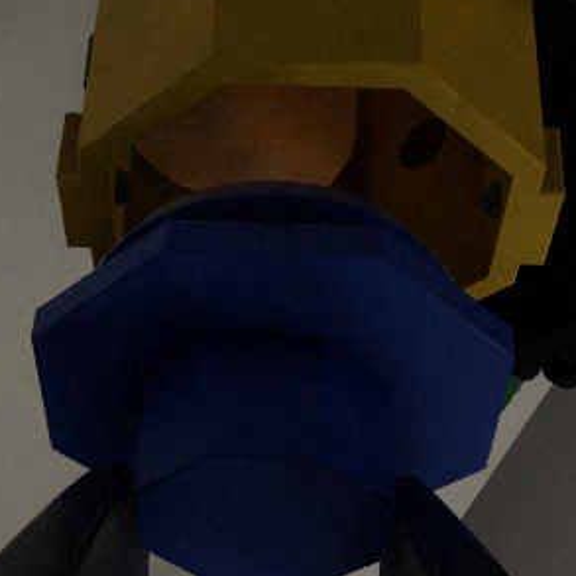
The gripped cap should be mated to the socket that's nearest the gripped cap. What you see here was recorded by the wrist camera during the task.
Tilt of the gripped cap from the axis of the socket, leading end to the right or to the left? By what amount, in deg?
0°
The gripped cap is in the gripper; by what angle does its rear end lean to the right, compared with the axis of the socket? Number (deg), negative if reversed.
0
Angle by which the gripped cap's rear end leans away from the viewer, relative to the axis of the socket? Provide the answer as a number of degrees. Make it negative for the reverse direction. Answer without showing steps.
-4
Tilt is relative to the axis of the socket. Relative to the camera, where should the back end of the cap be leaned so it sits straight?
Away from the camera
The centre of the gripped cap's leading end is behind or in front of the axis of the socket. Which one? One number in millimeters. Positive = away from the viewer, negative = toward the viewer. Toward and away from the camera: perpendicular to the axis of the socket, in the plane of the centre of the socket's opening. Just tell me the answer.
7.5
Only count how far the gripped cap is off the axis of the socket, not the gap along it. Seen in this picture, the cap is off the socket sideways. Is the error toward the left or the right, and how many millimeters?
Toward the left, 2.9 mm
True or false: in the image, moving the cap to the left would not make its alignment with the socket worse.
False
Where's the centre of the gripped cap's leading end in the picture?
(273, 293)
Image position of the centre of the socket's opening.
(304, 221)
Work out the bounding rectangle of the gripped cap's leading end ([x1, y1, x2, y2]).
[105, 174, 444, 392]
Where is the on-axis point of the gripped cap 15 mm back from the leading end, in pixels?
(267, 407)
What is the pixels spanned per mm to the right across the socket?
9.7
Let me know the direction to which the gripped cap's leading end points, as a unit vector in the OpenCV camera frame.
[0.08, -0.79, 0.60]
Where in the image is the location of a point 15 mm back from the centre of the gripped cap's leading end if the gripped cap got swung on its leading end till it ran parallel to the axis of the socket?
(267, 413)
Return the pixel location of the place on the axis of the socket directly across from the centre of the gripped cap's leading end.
(303, 251)
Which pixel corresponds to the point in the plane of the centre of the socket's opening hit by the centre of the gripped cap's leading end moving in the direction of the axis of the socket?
(274, 264)
